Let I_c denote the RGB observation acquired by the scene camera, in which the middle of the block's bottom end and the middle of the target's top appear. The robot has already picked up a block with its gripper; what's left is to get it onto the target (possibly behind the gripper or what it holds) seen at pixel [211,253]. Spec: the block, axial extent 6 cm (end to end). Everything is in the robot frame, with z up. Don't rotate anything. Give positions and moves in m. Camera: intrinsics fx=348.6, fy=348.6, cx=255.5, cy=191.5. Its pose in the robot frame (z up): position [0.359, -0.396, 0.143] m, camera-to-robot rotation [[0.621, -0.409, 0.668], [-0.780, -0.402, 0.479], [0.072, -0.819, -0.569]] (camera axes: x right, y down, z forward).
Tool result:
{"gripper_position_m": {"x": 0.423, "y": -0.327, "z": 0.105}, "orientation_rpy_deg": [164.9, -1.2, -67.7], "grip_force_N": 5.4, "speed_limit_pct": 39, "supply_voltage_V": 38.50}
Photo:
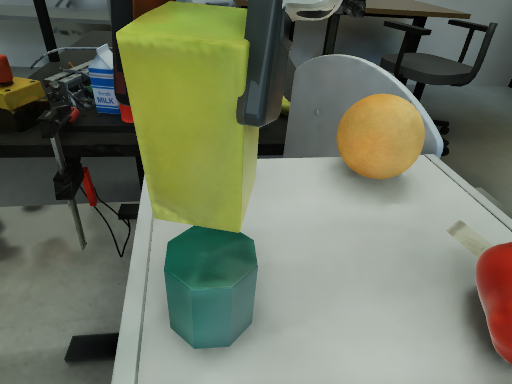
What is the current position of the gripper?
{"x": 0.423, "y": -0.327, "z": 0.105}
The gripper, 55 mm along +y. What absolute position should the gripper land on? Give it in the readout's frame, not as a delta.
{"x": 0.423, "y": -0.272, "z": 0.105}
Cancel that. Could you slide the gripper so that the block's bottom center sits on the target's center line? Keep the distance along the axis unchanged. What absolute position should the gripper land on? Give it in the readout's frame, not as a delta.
{"x": 0.425, "y": -0.327, "z": 0.105}
